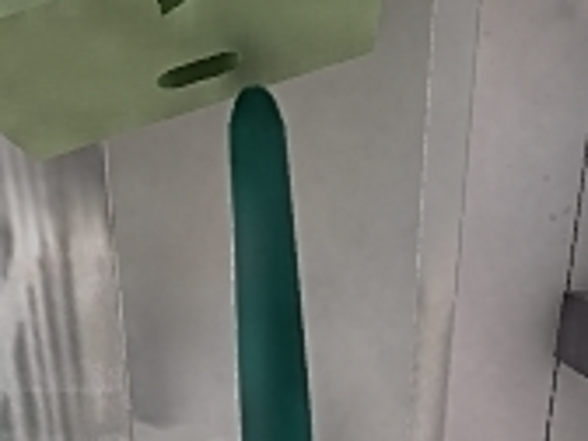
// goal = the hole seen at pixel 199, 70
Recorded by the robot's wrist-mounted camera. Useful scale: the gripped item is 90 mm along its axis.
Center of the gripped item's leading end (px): (254, 89)
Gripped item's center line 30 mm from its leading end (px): (276, 420)
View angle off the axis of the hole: 71°
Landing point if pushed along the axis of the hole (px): (248, 69)

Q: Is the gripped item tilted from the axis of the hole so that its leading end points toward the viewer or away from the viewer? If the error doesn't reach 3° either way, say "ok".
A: ok

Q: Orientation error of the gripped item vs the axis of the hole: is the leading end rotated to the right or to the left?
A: Right

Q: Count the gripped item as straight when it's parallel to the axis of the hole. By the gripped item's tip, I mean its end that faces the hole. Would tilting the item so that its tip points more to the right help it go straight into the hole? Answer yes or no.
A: no

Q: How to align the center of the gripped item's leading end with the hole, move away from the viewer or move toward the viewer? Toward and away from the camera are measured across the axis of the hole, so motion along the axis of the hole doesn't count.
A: Toward

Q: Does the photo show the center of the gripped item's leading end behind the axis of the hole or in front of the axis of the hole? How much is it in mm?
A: Behind, 3.4 mm
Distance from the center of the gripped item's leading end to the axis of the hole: 5.4 mm
